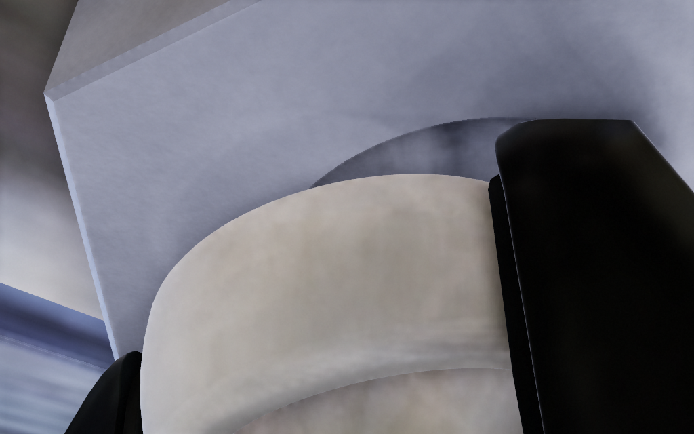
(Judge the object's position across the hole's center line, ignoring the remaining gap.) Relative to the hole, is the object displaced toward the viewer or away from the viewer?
Toward the viewer
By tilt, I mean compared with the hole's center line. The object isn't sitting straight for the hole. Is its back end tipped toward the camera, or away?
Away
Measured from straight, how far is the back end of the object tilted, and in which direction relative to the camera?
8°, away from the camera
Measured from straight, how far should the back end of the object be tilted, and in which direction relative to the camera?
8°, toward the camera
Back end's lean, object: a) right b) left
a
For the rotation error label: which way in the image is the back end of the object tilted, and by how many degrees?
Right, 4°
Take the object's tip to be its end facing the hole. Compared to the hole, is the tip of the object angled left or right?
Left.
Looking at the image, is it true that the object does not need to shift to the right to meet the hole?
No
